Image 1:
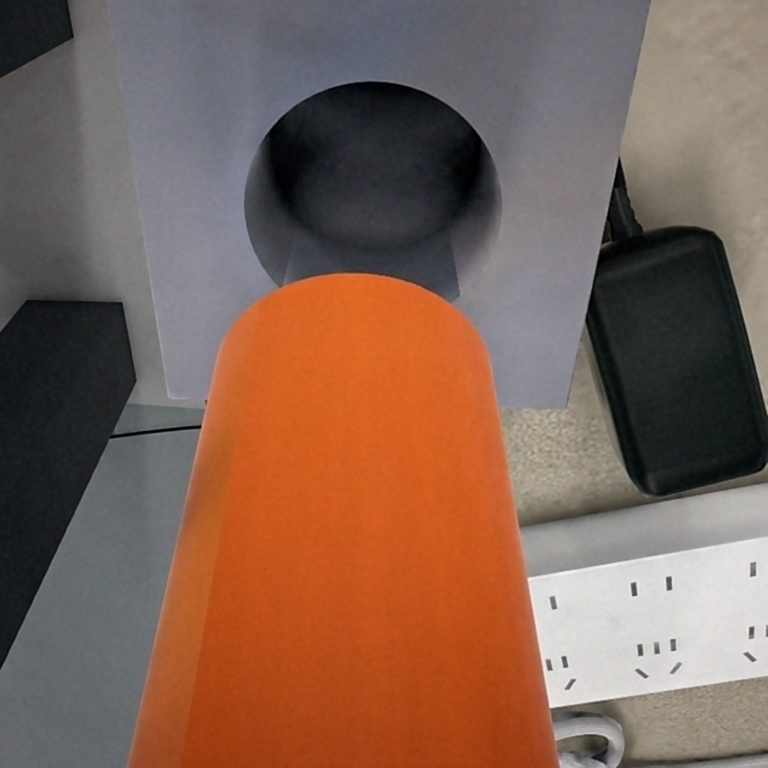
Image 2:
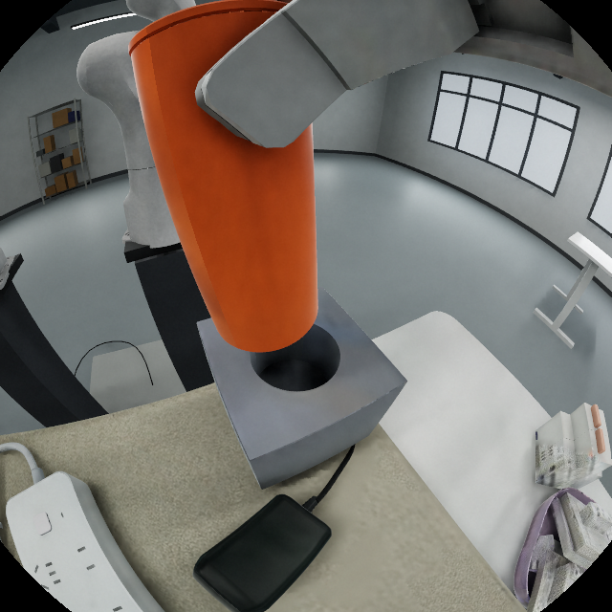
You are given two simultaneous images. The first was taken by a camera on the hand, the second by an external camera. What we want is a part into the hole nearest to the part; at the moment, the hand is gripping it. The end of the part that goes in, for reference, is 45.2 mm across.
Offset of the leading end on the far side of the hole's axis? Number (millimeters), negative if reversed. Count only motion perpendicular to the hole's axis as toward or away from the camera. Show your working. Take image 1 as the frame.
Image 1: leading end at (354, 383), hole at (373, 215)
Image 2: leading end at (265, 309), hole at (295, 352)
Let g be the gap along the axis, d the offset away from image 1's camera, and s the offset to the right in image 1
s ≈ -2.3 mm
In image 1 it looks 27.3 mm out along the axis: 0.37 g + 0.93 d + 0.02 s = 27.3
In image 2 it looks 17.0 mm out along the axis: 0.62 g - 0.4 d - 0.67 s = 17.0
Solving: g = 34.9 mm, d = 15.5 mm
=> 15.5
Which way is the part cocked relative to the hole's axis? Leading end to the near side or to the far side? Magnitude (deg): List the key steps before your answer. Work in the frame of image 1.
Leading end at (354, 383)
50 mm back along its center line: (348, 672)
If it were straight, that would be at (342, 632)
The difference has a component of 44.8 px to the far side
At about 5.5 px/mm, that's 44.8 / 5.5 = 8.1 mm
Its back end leans asin(8.1 / 50) = 9° that way, so its leading end points to the near side
=> 9 degrees to the near side
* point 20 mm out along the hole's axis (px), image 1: (372, 259)
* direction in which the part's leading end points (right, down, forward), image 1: [-0.01, -0.69, 0.73]
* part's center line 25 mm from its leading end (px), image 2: (255, 263)
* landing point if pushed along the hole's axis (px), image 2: (266, 358)
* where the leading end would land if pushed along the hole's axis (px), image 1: (358, 287)
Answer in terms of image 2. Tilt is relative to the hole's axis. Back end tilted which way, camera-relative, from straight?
Toward the camera.
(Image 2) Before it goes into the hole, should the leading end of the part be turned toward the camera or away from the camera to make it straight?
toward
